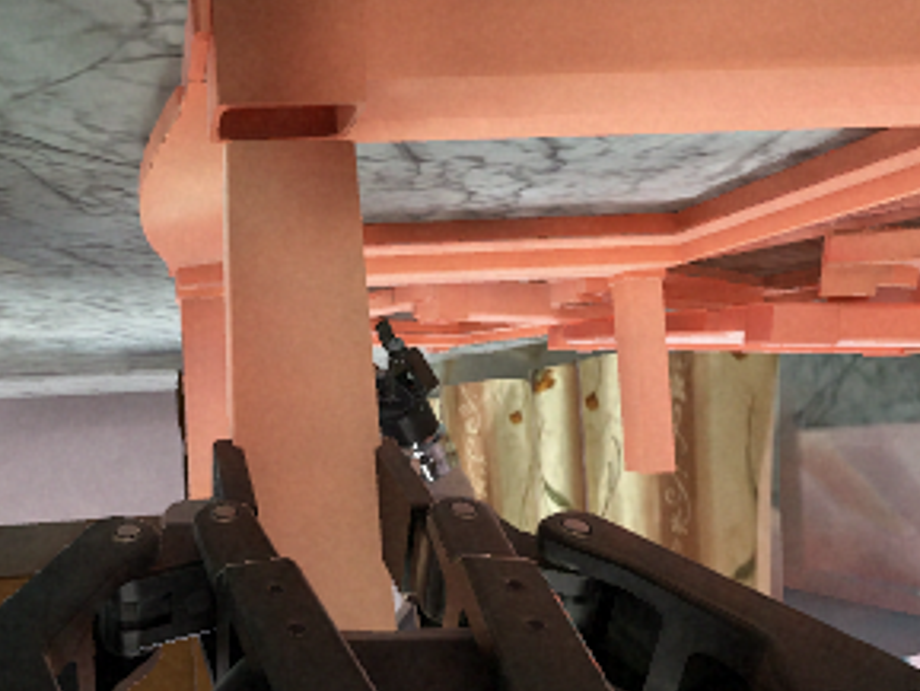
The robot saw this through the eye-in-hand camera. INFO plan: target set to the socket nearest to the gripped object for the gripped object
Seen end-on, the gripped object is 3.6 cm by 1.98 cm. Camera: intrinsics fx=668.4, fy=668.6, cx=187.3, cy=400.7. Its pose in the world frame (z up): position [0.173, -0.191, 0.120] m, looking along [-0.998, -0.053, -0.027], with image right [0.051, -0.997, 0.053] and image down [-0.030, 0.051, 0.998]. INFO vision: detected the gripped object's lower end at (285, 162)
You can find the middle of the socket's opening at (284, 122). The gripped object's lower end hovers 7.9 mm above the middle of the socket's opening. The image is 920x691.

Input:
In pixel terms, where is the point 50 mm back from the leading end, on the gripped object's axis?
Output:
(294, 326)
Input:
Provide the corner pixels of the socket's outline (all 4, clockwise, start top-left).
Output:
(221, 107), (362, 103), (340, 136), (214, 140)
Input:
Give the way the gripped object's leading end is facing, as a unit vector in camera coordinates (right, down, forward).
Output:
[-0.01, -0.97, 0.26]
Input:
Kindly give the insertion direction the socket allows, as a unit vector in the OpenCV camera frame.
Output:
[-0.05, -1.00, 0.03]
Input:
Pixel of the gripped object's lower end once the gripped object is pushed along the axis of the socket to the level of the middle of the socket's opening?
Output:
(284, 135)
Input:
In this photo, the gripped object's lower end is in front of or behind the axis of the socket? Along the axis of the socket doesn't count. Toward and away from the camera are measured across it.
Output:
behind
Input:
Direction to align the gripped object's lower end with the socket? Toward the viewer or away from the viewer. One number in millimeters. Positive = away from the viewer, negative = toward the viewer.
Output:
-8
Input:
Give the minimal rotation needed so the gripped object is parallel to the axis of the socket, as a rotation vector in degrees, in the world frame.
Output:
[3, -13, 0]
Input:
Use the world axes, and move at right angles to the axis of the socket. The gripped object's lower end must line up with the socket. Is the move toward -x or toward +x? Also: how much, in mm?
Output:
+x, 8 mm
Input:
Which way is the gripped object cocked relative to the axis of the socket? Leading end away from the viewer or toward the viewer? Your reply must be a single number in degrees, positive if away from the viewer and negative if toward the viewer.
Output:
+13.7
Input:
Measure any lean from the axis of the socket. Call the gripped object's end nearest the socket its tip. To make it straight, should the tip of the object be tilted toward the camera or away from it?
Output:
The tip should be tilted 13.7° toward the camera.
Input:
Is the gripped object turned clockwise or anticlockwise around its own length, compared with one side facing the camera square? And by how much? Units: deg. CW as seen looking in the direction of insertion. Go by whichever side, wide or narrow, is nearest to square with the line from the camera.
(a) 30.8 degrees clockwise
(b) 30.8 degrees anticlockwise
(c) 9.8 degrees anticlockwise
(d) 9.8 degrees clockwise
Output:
d
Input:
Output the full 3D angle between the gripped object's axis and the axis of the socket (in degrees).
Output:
13.7 degrees
